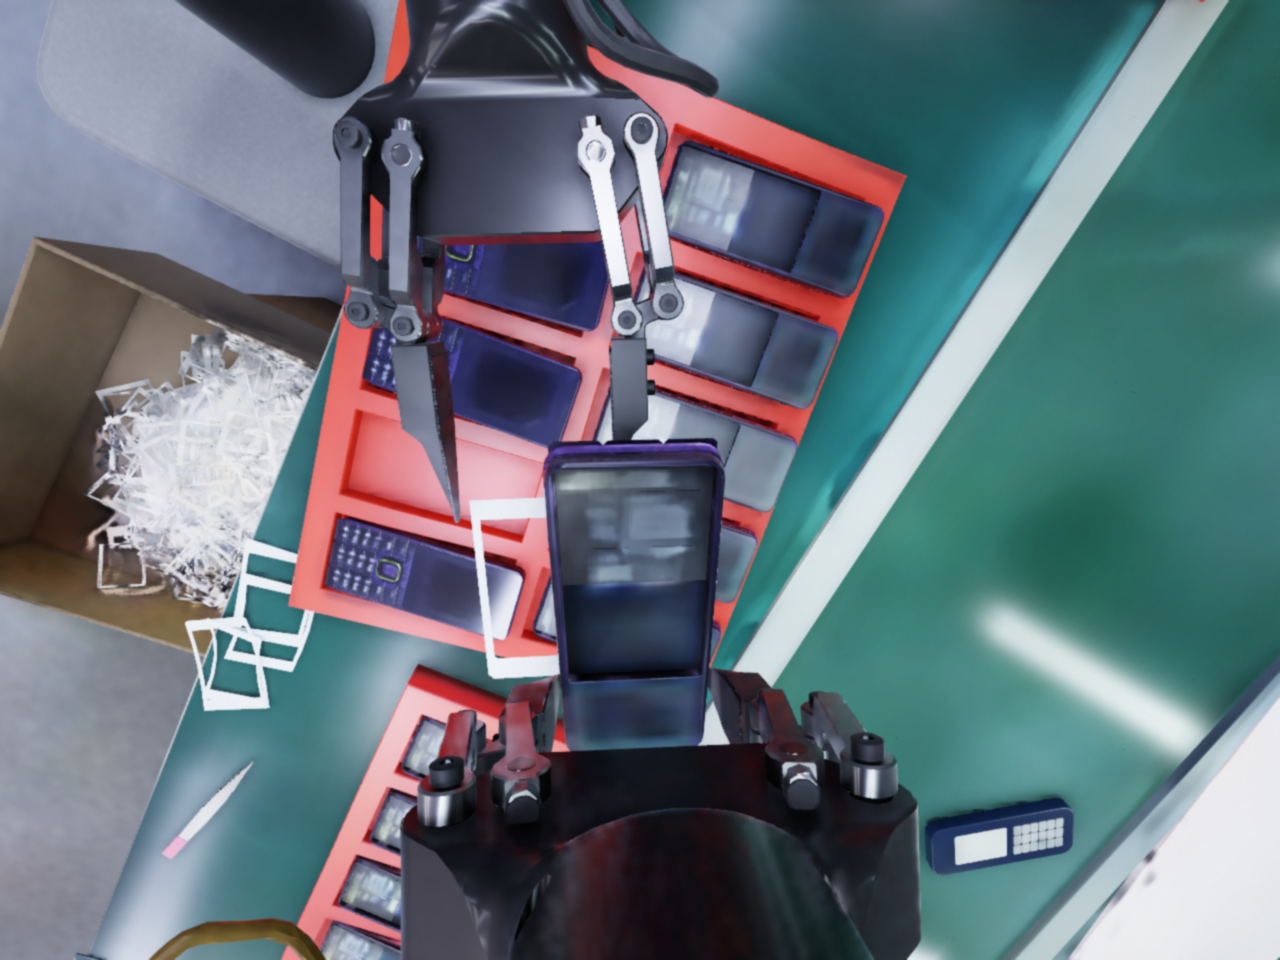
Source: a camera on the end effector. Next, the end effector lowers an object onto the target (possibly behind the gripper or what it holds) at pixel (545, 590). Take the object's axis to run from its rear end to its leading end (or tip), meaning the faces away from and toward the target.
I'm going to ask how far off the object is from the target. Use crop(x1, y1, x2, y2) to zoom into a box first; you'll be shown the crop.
crop(400, 400, 900, 900)
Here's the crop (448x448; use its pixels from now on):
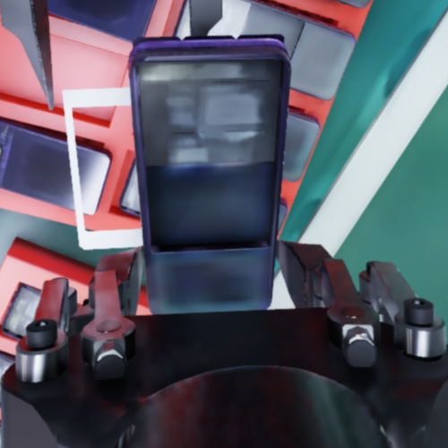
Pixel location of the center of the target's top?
[130, 170]
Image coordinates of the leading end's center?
[209, 183]
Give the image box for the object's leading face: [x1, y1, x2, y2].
[128, 32, 288, 296]
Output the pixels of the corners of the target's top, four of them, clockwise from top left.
[61, 89], [186, 84], [193, 244], [79, 250]
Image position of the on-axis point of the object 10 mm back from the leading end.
[210, 201]
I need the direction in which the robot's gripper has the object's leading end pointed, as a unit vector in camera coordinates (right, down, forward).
[-0.06, -0.48, 0.87]
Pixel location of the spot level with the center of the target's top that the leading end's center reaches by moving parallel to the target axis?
[207, 165]
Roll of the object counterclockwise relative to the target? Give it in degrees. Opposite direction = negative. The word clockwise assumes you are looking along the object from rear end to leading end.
-1
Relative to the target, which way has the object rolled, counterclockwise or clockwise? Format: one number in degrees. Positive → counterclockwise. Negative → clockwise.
-1
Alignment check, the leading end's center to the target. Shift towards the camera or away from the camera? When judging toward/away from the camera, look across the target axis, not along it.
away
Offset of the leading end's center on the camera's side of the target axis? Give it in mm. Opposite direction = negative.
4.5
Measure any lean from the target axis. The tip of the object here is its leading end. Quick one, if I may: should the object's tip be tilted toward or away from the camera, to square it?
Away
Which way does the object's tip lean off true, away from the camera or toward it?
Toward
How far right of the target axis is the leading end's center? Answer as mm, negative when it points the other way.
31.8
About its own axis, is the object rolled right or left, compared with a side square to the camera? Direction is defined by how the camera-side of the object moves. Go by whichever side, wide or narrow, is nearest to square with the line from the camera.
right
